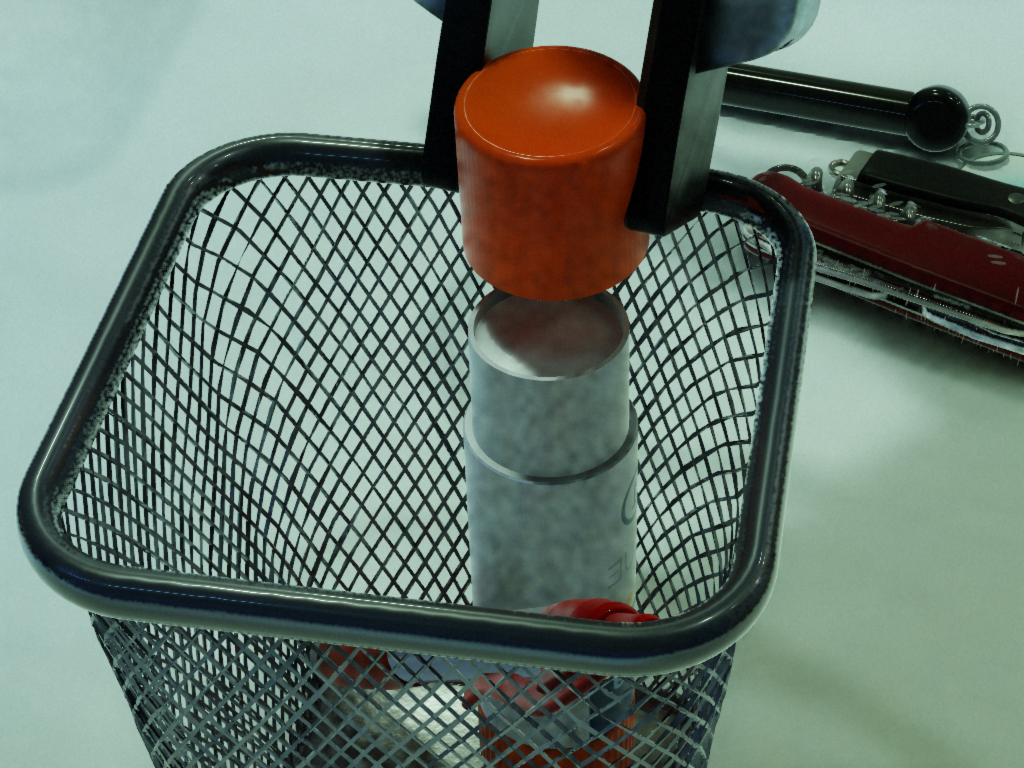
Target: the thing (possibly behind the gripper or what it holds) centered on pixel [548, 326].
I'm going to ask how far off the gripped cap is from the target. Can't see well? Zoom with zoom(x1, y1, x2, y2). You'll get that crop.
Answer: zoom(290, 0, 810, 520)
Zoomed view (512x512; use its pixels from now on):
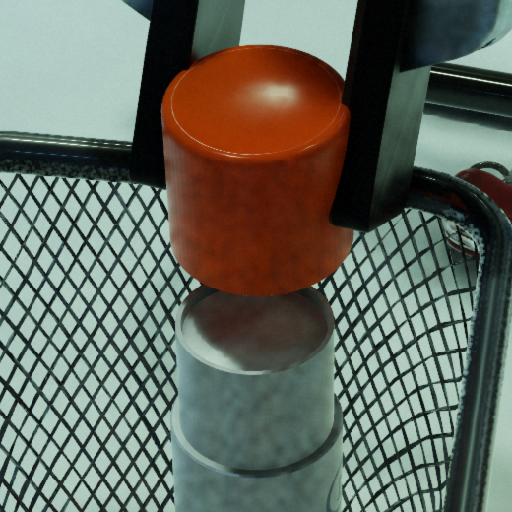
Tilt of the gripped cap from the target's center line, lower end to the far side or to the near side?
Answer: far side
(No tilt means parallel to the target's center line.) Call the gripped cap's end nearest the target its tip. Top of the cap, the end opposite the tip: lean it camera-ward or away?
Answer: Away
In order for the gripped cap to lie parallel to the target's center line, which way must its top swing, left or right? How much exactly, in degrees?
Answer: right, 1 deg
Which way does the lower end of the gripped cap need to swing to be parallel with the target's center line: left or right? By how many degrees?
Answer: left, 1 deg
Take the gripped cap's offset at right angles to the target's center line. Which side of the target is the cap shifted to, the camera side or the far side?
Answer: The far side, 7.7 mm.
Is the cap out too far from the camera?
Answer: Yes
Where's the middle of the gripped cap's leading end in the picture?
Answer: (261, 234)
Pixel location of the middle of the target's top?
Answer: (254, 321)
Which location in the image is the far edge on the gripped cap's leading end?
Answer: (260, 174)
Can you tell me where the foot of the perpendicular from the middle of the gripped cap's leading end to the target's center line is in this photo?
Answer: (253, 267)
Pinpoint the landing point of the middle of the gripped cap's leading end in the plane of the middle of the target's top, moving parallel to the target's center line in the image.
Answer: (262, 287)
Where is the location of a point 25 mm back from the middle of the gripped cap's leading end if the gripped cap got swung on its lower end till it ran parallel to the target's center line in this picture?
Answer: (260, 93)
